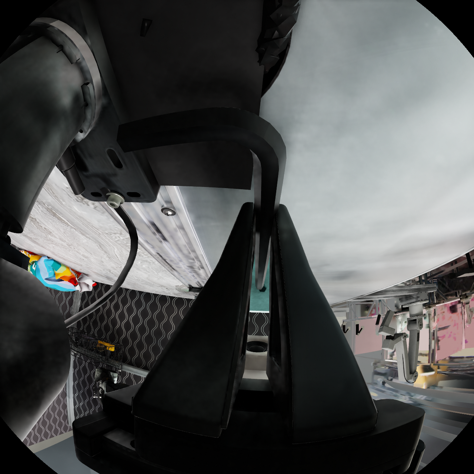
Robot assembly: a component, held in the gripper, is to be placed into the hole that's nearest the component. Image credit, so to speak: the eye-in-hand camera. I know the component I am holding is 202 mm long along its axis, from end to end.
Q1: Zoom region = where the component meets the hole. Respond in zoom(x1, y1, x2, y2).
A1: zoom(210, 230, 310, 330)
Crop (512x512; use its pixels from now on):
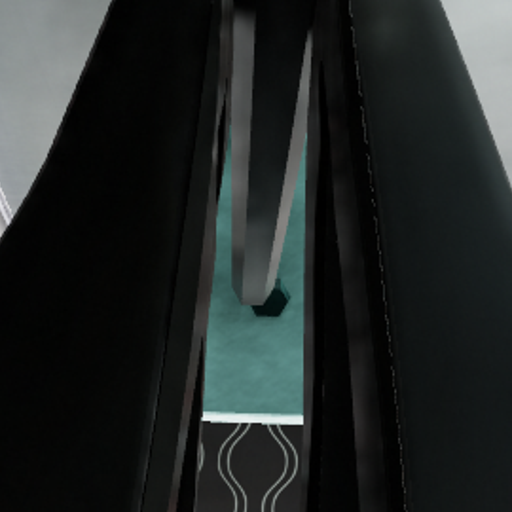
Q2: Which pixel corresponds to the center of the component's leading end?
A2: (252, 287)
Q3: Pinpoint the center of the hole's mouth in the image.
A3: (268, 296)
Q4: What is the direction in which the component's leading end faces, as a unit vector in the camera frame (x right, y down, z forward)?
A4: [0.09, 0.41, 0.91]
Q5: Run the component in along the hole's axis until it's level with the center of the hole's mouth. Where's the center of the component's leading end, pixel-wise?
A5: (253, 288)
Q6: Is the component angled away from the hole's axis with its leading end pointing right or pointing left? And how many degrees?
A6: 3° left
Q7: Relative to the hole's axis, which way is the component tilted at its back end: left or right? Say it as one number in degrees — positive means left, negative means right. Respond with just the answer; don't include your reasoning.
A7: -3
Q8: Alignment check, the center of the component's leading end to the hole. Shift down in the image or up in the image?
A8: Down
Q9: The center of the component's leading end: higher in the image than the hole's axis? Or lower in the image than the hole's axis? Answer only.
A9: Higher
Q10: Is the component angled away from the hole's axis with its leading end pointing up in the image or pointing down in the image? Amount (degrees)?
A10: 1° up
